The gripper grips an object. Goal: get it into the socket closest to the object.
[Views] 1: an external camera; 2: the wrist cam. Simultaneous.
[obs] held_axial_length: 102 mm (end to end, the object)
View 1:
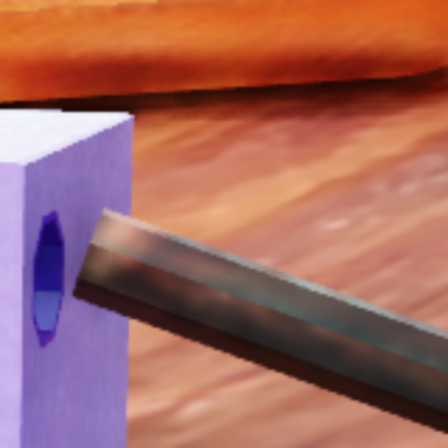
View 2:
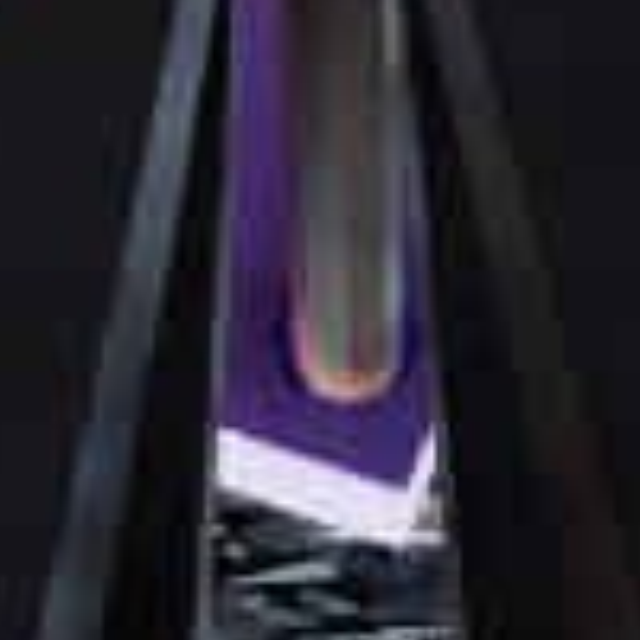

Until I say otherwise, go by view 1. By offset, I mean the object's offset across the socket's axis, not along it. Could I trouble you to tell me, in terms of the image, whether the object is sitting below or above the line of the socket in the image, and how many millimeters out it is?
Above, 2.4 mm
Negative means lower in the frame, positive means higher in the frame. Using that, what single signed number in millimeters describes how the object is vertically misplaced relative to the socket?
+2.4 mm
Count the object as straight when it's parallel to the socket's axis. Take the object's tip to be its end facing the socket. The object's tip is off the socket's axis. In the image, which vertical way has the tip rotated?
Up
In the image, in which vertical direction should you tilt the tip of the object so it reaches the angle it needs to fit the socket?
Down
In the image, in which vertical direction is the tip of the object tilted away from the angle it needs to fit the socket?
Up
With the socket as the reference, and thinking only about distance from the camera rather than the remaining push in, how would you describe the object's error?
Closer to the camera than the target
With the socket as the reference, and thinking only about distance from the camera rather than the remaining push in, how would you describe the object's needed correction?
Further from the camera
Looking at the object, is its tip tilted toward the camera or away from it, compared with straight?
toward
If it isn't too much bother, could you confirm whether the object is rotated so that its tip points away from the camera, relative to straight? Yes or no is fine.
No
